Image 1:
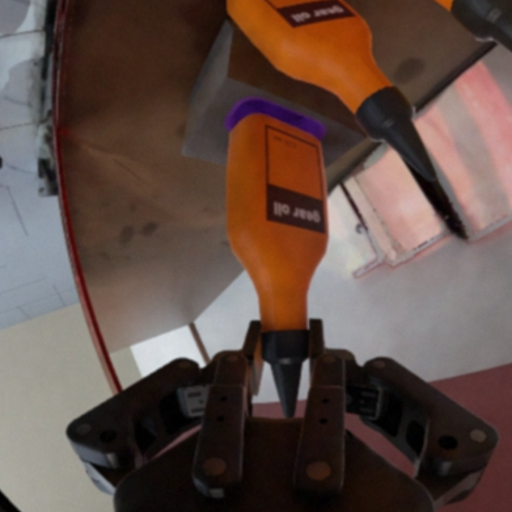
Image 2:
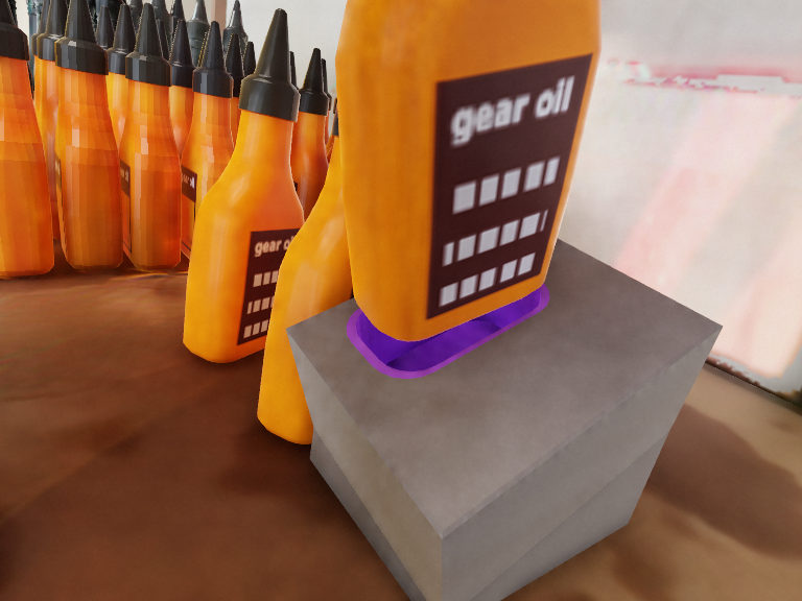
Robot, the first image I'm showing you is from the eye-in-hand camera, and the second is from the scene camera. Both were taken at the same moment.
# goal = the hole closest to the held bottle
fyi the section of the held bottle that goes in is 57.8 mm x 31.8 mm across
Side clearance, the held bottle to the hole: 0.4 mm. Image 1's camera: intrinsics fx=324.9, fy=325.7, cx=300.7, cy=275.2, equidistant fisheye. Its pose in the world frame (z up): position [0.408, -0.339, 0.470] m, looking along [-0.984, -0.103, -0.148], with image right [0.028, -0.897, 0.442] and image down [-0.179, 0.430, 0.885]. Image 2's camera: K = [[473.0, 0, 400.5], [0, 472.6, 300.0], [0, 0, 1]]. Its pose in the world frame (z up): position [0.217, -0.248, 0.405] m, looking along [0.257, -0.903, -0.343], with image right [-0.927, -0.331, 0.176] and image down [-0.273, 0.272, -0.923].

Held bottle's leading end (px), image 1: [276, 135]
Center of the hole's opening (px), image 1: [276, 127]
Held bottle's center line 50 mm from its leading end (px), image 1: [279, 208]
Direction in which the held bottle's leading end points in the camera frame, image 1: [-0.06, -0.98, 0.21]
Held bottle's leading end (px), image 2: [450, 291]
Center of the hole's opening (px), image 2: [450, 308]
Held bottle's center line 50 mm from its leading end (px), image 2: [465, 125]
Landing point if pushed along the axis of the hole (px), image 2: [450, 309]
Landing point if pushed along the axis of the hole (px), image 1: [276, 127]

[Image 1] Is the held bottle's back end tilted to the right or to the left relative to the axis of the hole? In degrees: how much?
0°

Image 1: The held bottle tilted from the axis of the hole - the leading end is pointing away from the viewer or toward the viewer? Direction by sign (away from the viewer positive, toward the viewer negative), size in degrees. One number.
-3

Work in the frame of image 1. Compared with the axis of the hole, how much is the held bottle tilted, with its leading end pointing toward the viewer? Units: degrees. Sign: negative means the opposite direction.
3

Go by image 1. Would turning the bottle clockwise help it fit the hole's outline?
No.

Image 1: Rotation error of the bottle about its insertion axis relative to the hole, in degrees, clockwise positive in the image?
+4

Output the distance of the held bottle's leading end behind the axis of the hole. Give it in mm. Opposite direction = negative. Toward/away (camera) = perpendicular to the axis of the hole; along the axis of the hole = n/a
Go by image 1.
0.2

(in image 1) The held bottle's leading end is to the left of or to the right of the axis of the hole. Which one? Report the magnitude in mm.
Left, 0.4 mm

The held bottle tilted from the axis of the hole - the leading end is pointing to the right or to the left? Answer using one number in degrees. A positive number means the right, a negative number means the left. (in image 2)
-3

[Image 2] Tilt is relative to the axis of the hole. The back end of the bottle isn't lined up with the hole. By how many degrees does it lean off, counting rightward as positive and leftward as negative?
+3°
